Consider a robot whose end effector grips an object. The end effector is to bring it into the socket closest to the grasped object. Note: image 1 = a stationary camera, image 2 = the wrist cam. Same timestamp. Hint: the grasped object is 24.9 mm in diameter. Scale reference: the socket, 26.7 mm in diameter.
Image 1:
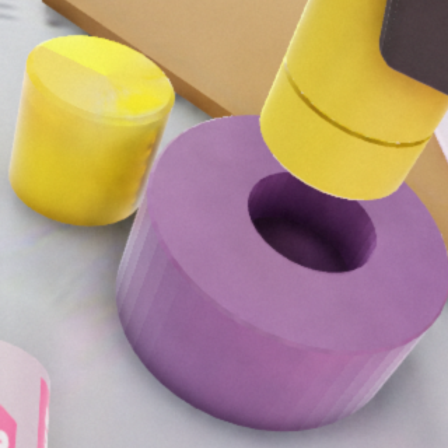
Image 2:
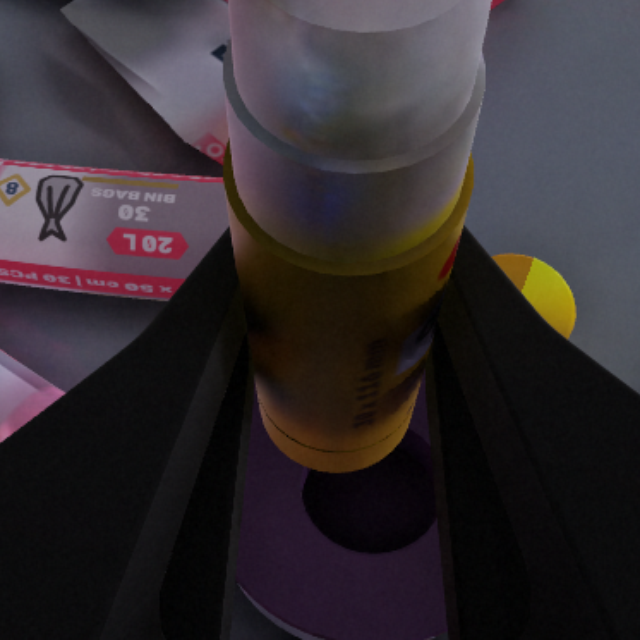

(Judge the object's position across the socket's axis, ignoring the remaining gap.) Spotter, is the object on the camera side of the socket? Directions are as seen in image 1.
Yes

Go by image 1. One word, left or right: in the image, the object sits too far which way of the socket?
left
